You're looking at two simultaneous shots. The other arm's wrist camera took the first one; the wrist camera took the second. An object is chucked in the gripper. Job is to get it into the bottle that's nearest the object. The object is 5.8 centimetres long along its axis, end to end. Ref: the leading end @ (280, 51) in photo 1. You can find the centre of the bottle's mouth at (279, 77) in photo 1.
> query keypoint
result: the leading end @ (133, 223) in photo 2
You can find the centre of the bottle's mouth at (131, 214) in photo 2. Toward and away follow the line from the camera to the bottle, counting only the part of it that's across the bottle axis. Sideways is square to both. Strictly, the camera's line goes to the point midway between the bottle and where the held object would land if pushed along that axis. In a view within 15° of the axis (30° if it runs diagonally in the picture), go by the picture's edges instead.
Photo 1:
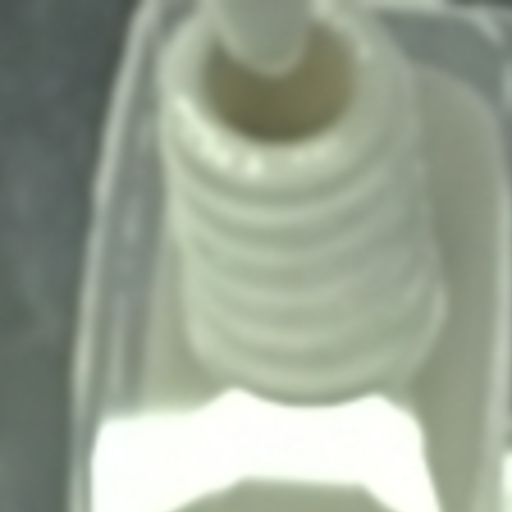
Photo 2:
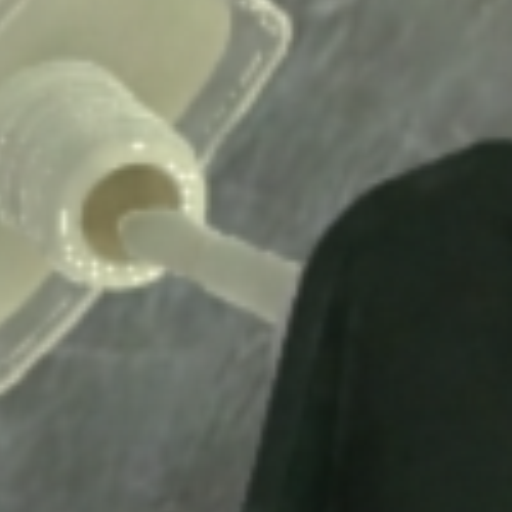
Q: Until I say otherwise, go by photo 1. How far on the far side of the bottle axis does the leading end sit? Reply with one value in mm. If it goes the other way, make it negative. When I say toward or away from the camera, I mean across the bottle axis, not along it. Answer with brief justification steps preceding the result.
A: Photo 1: leading end at (280, 51), bottle at (279, 77)
Photo 2: leading end at (133, 223), bottle at (131, 214)
Let g be the gap along the axis, d the offset away from photo 1's camera, and s the offset to the right in photo 1
s ≈ 0.3 mm
In photo 1 it looks 1.0 mm out along the axis: 0.64 g + 0.77 d = 1.0
In photo 2 it looks 0.4 mm across the axis (down is positive): 0.97 d + 0.24 s = 0.4
Solving: g = 1.2 mm, d = 0.3 mm
Answer: +0.3
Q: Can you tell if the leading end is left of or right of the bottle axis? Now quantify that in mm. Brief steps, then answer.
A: Leading end at (280, 51), bottle at (279, 77)
Gap along the axis ≈ 1.2 mm
Pushed straight in, it lands at (284, 70)
Its miss has a component of 5.9 px right
Scale that way ≈ 22.77 px/mm
Offset = 5.9 / 22.77 = 0.3 mm
Answer: right, 0.3 mm
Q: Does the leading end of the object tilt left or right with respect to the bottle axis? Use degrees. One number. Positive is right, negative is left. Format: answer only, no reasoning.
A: +5
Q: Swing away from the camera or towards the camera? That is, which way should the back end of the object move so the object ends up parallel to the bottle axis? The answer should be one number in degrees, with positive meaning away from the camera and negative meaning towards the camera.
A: +7
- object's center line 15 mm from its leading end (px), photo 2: (263, 283)
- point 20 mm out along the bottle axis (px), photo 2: (265, 323)
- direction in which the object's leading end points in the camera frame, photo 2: [-0.60, -0.27, 0.75]
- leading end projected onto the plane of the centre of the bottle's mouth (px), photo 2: (126, 217)
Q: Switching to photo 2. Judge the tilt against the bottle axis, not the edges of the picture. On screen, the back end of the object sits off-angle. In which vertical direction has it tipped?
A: Up
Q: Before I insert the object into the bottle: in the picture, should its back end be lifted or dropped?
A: Dropped
